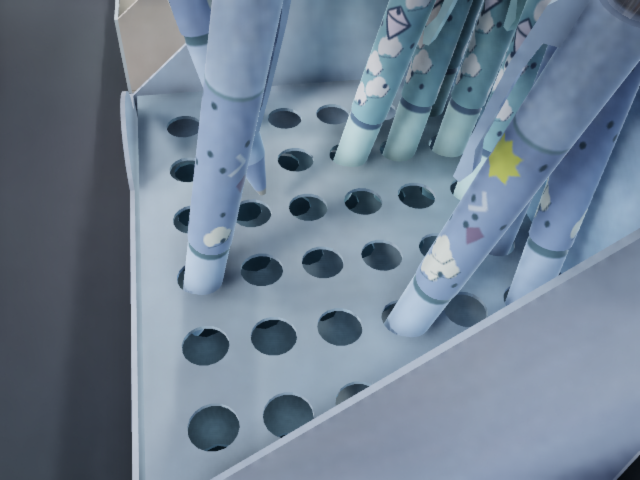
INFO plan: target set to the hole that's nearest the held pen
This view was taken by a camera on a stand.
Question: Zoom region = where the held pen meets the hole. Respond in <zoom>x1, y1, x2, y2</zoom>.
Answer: <zoom>210, 130, 320, 240</zoom>
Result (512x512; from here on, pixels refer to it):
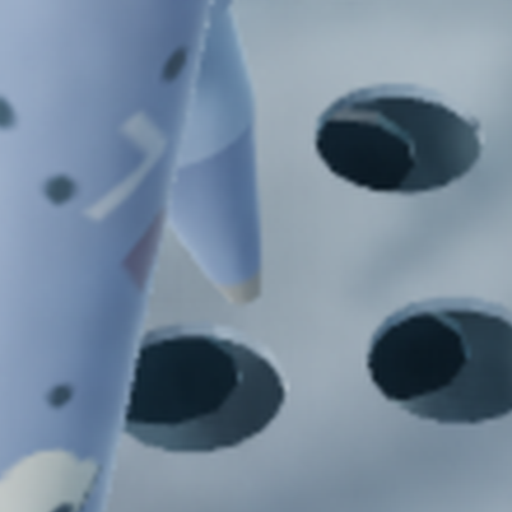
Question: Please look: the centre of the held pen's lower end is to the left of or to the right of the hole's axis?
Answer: right
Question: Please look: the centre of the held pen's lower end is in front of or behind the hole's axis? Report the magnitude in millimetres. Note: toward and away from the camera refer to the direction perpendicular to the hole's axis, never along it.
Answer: behind, 2.3 mm
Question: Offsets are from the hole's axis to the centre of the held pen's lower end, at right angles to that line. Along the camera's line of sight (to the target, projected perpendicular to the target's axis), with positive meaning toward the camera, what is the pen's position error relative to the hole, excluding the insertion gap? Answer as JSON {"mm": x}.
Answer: {"mm": -2.3}
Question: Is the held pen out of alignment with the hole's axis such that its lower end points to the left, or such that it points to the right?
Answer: right
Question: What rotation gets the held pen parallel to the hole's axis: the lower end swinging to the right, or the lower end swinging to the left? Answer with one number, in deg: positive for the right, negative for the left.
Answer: -15
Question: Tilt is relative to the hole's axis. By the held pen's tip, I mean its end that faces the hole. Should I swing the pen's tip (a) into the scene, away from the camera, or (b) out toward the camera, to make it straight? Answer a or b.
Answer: a
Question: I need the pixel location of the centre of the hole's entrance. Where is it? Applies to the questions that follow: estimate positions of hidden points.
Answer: [193, 387]
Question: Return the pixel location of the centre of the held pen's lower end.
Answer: [244, 293]
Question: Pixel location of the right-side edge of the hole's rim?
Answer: [286, 384]
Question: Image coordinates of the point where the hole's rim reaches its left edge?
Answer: [100, 390]
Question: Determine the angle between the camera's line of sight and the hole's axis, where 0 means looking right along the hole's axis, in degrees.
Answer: 46 degrees
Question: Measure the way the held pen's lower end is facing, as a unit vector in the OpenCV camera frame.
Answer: [0.22, 0.72, 0.66]
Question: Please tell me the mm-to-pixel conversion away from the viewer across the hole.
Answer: 10.9
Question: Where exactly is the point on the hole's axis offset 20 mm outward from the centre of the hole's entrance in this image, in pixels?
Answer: [183, 143]
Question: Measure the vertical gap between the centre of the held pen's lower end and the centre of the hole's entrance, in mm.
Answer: 5.8 mm
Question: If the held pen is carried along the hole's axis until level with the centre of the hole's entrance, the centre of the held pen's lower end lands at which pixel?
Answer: [246, 361]
